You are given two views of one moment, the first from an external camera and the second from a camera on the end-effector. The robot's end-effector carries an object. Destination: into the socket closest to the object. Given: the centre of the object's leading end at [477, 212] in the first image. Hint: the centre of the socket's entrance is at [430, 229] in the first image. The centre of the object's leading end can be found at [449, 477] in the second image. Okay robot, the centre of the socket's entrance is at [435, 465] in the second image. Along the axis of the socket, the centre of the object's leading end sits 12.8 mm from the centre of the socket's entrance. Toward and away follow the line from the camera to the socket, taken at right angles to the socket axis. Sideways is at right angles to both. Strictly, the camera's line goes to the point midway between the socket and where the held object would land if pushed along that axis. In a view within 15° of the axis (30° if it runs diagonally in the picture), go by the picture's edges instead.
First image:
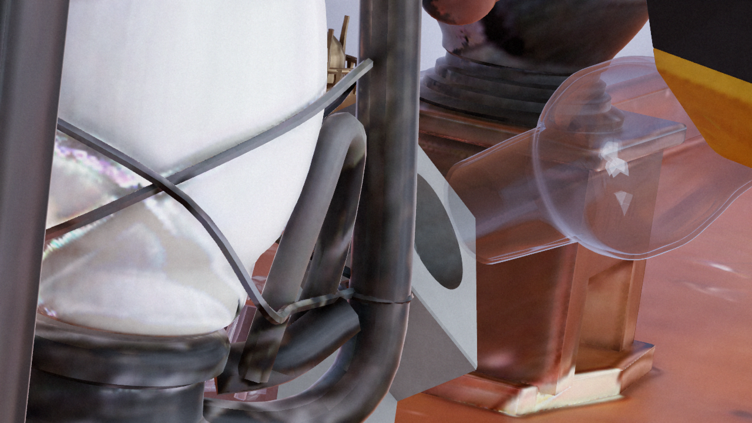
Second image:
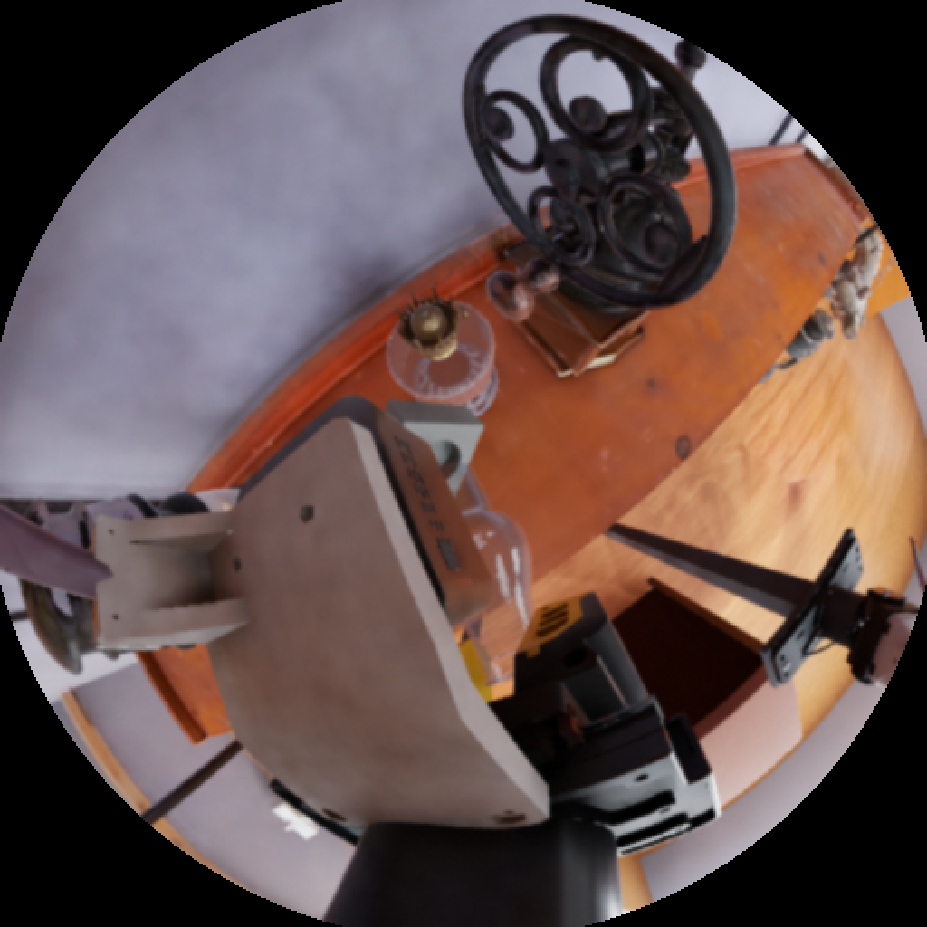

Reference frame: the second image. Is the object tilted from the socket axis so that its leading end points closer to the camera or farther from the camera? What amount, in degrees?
Closer, 5°

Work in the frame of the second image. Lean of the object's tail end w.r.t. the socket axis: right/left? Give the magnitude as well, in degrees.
Left, 15°
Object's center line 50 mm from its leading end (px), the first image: [635, 156]
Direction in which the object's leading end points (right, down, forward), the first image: [-0.76, 0.28, 0.59]
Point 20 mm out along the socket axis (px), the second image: [451, 487]
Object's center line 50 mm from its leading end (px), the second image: [479, 561]
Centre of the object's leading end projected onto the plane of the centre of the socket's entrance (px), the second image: [438, 463]
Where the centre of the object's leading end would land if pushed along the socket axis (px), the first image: [434, 230]

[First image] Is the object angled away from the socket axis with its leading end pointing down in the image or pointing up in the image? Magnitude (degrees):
Up, 3°

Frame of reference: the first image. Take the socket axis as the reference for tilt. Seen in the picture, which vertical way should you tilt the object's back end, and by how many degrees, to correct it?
Up, 3°
